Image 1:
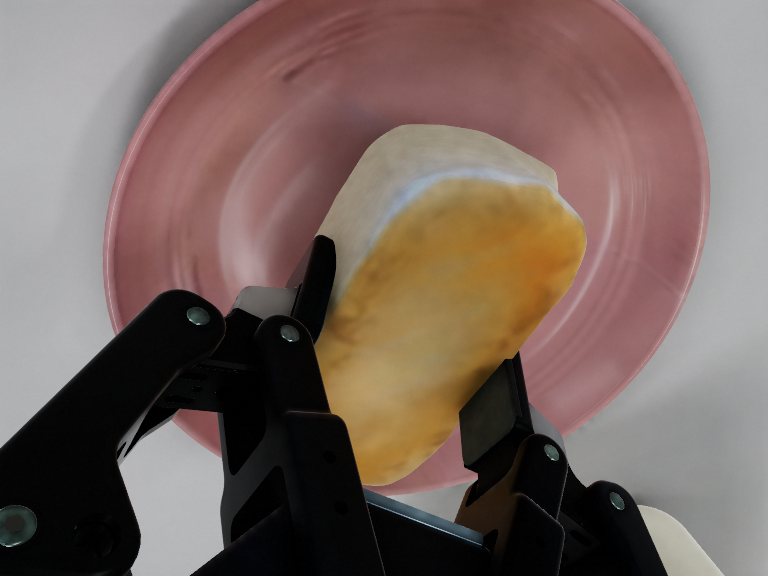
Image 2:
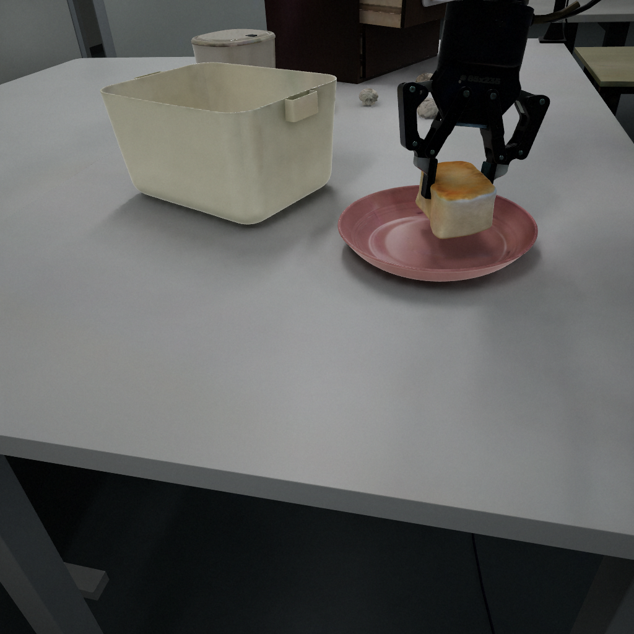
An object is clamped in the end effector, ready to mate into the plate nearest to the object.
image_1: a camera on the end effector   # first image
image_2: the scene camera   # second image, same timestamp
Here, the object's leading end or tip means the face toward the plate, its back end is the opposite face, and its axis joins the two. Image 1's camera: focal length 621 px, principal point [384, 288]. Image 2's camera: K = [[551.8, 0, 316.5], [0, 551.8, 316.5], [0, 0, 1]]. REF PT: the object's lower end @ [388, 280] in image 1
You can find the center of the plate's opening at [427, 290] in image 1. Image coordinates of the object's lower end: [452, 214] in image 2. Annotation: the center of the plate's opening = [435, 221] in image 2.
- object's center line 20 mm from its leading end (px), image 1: [403, 319]
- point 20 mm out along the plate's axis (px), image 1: [443, 325]
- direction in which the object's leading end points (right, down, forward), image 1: [-0.22, -0.57, 0.79]
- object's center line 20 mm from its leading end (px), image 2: [452, 195]
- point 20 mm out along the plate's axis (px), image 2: [436, 203]
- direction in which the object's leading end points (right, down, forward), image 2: [0.12, 0.83, 0.55]
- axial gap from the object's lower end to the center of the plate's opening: 0.7 cm
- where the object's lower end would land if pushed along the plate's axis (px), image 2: [452, 220]
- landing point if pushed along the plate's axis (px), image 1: [384, 269]

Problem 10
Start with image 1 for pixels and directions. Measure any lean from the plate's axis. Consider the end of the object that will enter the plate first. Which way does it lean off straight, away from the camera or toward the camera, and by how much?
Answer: Toward the camera, 4.4°

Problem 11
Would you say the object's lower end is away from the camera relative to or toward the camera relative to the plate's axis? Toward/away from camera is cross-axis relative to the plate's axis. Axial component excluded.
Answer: toward

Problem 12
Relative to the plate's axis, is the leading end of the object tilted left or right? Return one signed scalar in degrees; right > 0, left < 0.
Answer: -1.1

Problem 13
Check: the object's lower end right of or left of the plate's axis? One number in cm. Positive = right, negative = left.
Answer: -1.1
